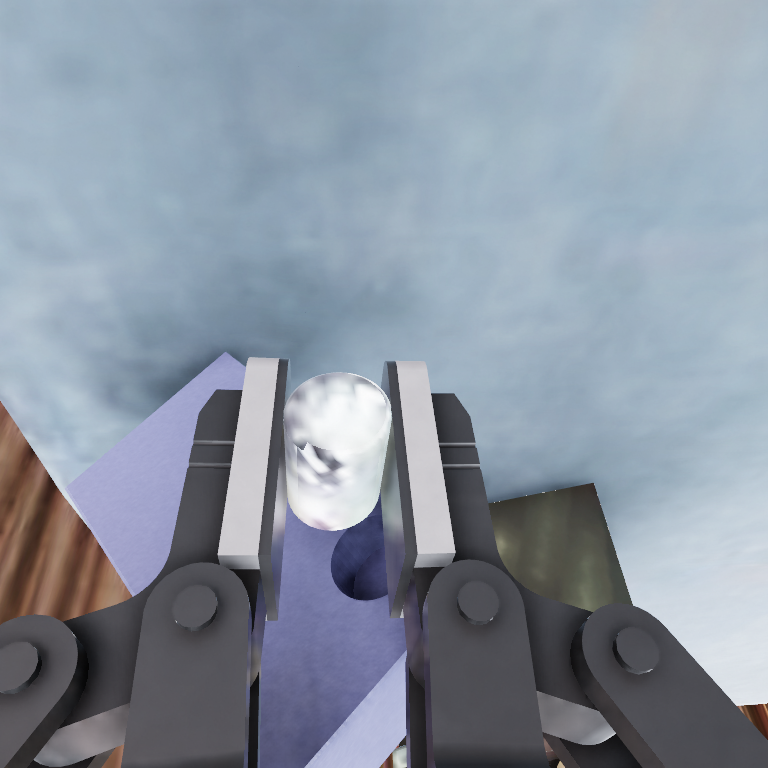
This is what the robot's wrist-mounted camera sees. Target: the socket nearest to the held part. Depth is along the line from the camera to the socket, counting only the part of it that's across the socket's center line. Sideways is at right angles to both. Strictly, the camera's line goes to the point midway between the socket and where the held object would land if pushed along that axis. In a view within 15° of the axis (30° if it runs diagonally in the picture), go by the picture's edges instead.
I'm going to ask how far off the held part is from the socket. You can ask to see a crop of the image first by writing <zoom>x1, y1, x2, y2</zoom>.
<zoom>230, 330, 500, 600</zoom>
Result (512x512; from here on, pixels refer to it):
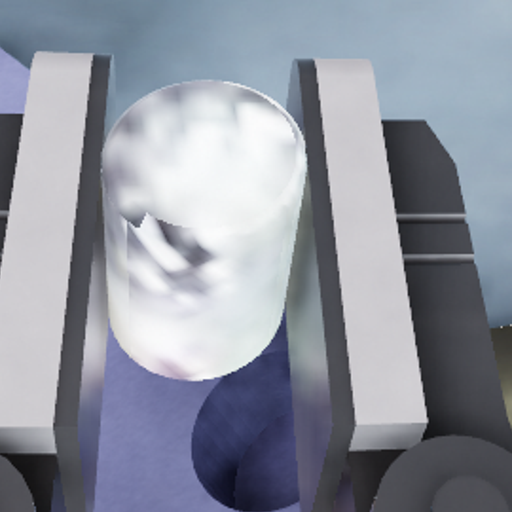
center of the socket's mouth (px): (271, 428)
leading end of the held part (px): (197, 302)
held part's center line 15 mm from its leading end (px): (203, 211)
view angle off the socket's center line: 31°
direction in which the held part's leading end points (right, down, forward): [-0.10, 0.65, 0.75]
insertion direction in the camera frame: [0.30, 0.62, 0.72]
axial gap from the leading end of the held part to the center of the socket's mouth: 22.1 mm

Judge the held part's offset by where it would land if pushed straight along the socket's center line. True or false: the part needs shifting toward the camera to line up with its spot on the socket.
True

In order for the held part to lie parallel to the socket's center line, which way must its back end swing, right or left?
left

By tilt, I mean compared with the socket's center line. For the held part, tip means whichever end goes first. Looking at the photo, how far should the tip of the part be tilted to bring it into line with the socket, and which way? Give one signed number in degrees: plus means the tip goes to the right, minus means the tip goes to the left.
19°
